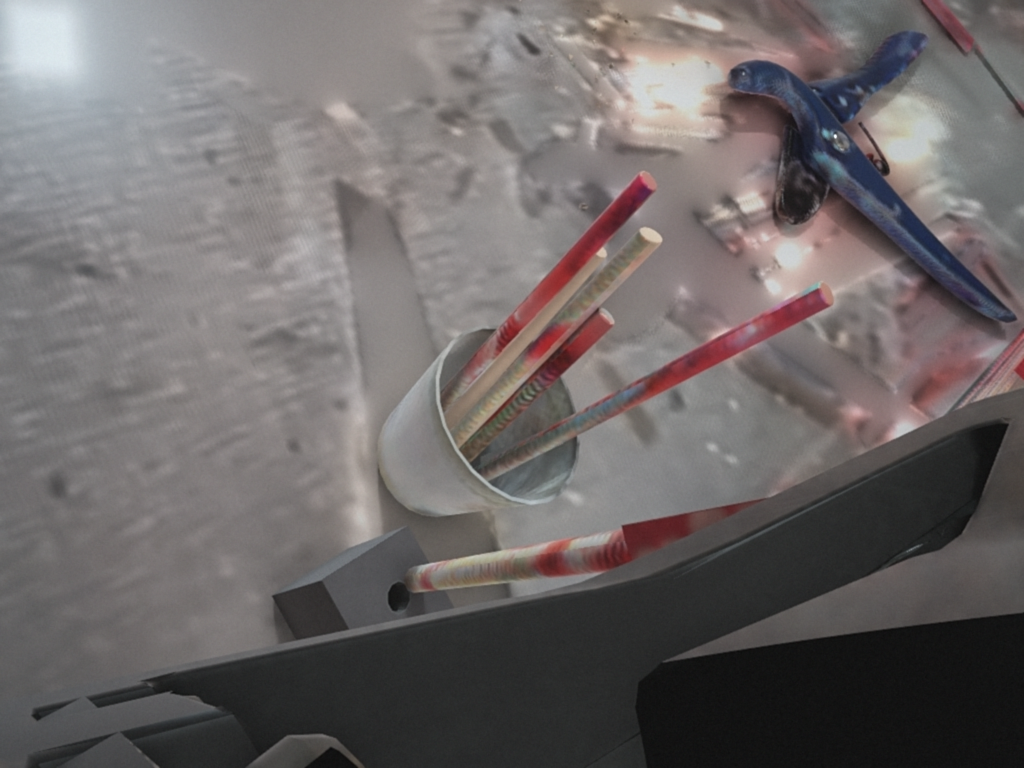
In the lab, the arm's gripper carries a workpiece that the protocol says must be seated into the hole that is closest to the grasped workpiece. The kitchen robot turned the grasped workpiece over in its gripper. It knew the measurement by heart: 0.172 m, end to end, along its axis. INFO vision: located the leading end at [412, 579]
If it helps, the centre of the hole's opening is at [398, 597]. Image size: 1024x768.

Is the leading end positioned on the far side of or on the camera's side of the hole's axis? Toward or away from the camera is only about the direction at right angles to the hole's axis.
Far side

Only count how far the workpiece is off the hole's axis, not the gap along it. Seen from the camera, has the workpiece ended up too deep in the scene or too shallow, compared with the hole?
Too deep

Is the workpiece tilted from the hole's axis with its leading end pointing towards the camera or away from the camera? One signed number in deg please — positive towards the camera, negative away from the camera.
-2.5

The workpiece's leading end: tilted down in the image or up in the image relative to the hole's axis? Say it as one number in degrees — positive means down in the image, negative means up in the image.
-1.8

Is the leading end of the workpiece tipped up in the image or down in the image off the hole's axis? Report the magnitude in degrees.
1.8° up
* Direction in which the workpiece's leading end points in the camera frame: [-0.46, 0.26, 0.85]

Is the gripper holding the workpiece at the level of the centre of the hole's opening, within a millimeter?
Yes
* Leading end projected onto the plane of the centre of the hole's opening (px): [411, 579]
